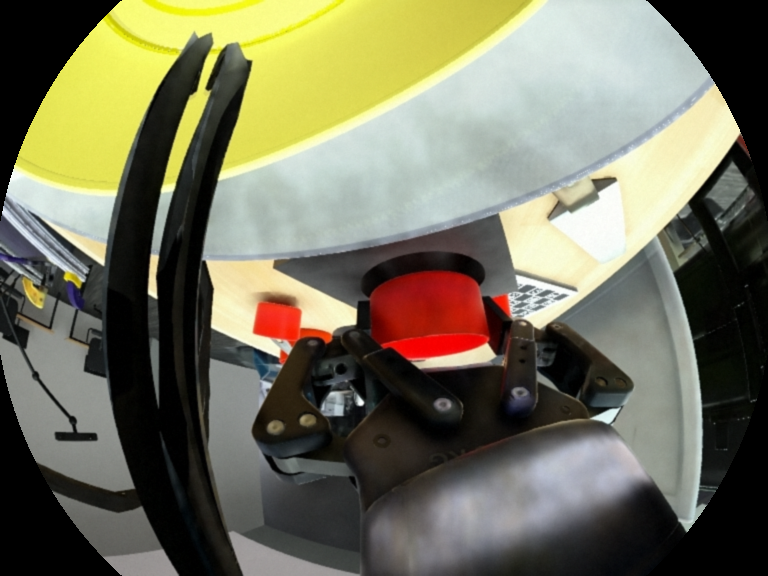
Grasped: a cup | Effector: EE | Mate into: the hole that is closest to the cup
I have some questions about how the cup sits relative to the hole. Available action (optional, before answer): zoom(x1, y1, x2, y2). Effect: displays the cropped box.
zoom(350, 200, 560, 410)
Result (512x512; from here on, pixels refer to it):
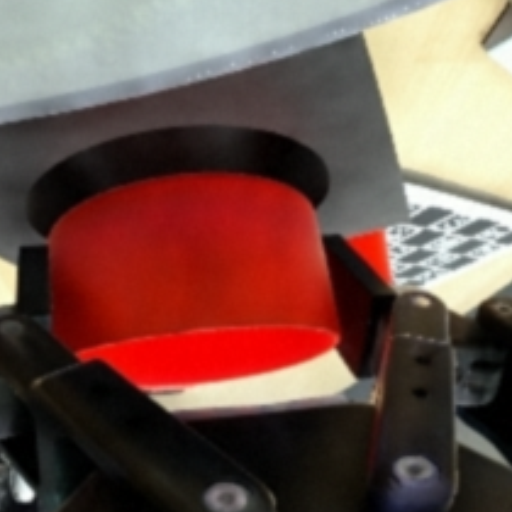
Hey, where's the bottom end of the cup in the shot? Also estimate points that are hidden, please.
x=181, y=230
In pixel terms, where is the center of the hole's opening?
x=178, y=207
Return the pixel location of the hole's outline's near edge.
x=169, y=126
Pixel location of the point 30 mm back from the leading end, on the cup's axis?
x=193, y=341
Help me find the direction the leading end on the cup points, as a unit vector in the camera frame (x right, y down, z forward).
[-0.05, -0.91, 0.41]
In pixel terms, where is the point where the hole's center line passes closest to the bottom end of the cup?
x=179, y=215
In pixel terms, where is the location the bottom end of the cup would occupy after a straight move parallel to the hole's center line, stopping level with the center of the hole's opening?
x=180, y=222
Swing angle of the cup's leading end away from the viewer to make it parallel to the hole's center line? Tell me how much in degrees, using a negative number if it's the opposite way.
1
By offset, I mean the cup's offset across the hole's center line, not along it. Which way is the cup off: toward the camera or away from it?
Away from the camera, 10 mm.
